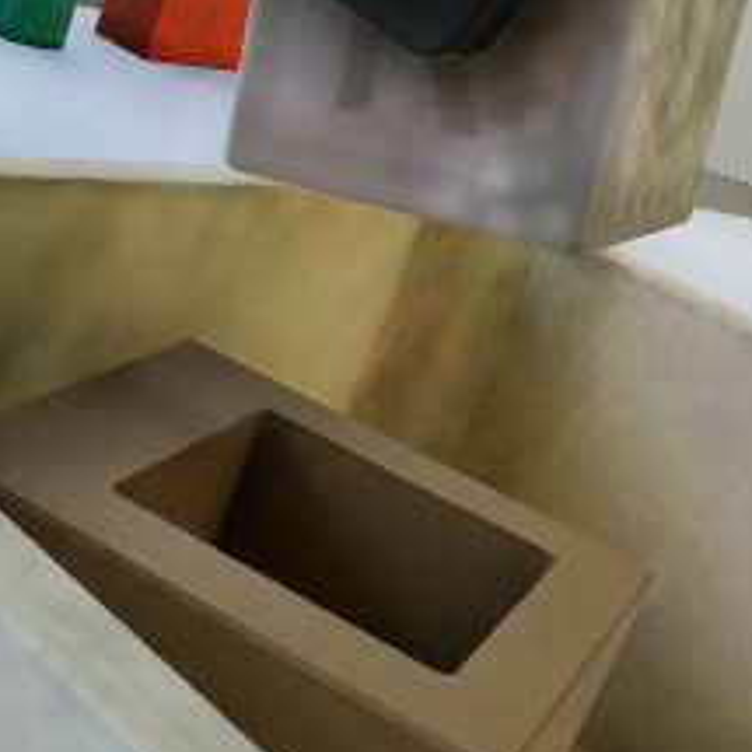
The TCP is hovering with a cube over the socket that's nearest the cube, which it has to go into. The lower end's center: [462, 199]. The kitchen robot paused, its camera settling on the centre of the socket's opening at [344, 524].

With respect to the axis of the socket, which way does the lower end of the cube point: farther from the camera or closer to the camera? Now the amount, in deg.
Closer, 4°

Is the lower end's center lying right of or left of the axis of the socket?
Left

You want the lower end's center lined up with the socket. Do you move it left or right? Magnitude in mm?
Right, 1.0 mm

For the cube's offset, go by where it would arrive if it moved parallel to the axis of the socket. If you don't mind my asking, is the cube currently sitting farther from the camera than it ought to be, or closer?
farther

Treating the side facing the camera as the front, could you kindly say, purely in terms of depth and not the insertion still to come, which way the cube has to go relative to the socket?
Toward the front

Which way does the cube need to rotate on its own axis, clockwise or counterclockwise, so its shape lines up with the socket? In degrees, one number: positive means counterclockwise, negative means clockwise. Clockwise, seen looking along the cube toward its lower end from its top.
4

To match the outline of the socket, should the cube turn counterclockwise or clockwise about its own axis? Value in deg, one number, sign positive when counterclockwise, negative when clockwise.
4

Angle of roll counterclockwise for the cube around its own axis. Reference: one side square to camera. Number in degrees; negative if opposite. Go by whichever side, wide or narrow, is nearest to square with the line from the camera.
-20

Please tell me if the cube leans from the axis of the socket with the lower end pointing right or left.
Right
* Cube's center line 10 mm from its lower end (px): [488, 77]
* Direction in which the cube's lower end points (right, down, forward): [-0.15, 0.95, 0.27]
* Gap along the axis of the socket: 30.5 mm
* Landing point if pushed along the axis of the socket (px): [336, 515]
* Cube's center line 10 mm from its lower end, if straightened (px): [508, 83]
